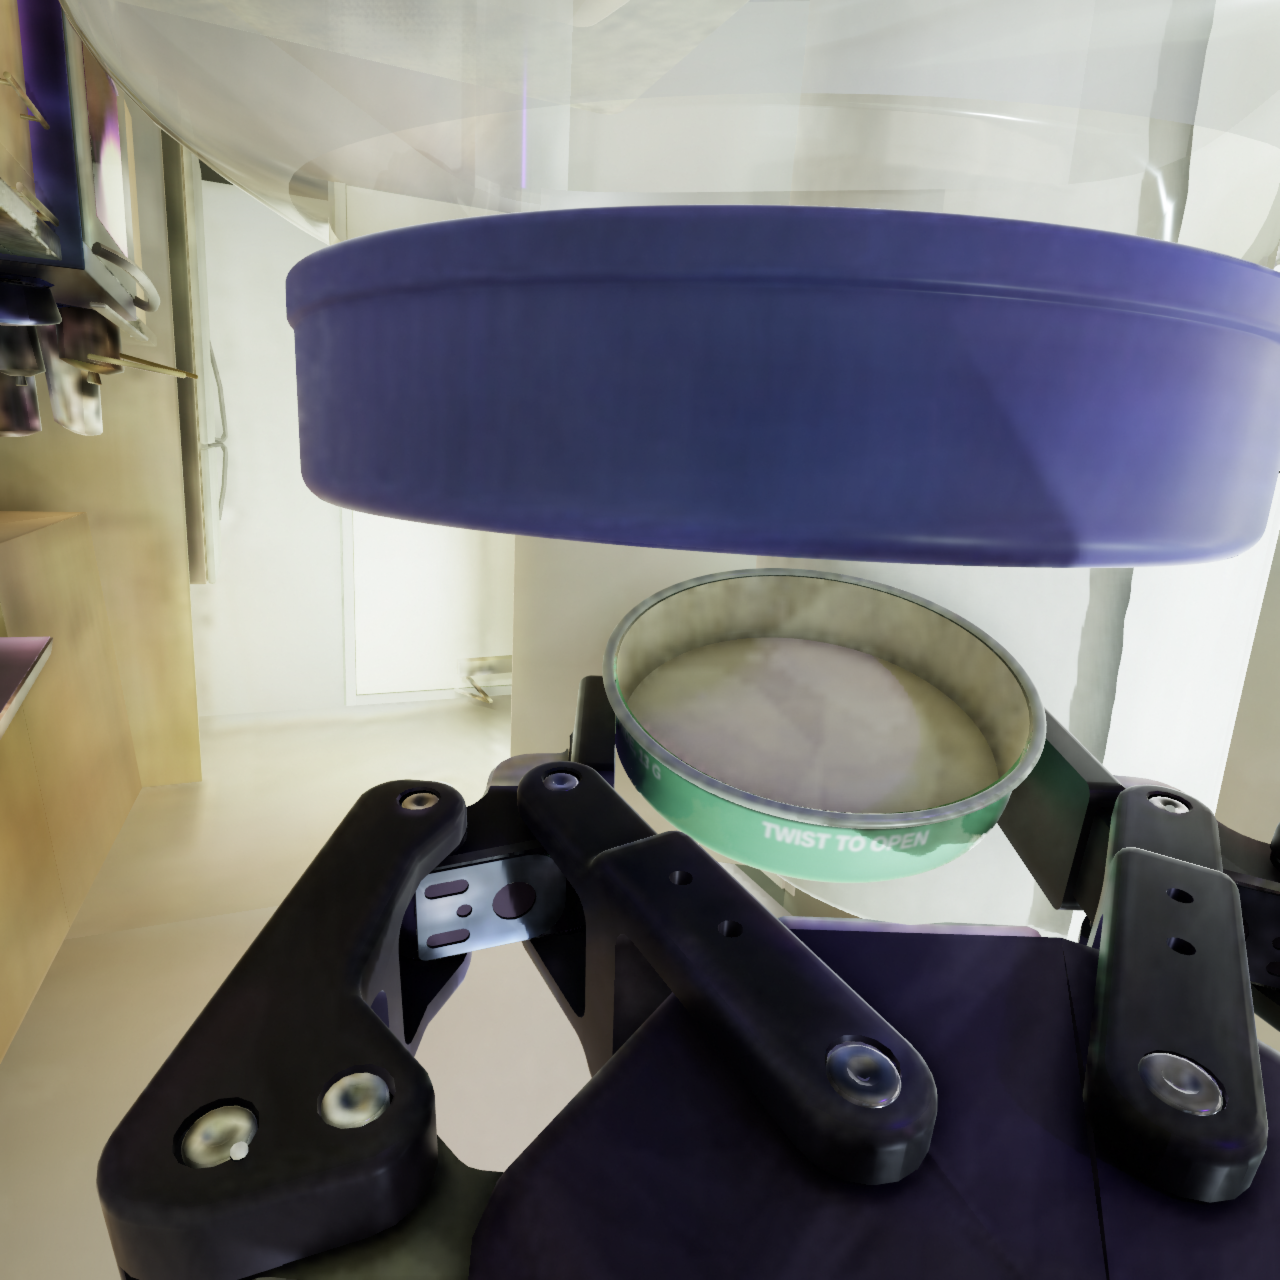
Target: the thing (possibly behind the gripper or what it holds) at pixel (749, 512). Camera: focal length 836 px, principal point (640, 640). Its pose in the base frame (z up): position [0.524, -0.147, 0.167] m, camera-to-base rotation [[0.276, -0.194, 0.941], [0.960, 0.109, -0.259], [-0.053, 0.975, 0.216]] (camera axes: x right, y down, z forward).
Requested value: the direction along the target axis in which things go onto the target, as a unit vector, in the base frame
[0.00, 0.00, -1.00]
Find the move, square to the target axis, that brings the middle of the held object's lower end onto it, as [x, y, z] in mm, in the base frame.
[-28.2, -9.7, 0.0]
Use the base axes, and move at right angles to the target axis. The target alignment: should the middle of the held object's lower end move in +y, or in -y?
-y
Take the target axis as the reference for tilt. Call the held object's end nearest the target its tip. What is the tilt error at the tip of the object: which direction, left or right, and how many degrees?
Right, 3°
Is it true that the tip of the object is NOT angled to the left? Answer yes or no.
yes
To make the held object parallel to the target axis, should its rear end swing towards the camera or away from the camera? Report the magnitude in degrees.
20 degrees towards
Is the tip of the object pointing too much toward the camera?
Yes
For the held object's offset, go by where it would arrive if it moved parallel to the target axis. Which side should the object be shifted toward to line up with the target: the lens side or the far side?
the lens side
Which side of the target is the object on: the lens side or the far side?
the far side
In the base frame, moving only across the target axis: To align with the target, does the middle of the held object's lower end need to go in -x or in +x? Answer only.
-x
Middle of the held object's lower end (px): (817, 666)
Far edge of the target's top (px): (765, 496)
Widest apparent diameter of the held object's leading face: 451 px
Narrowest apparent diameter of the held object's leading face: 244 px
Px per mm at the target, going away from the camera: 0.6
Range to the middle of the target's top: 11.7 cm
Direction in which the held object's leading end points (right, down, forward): [0.04, -0.84, -0.54]
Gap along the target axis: 27.2 mm
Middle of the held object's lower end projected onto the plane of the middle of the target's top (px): (833, 507)
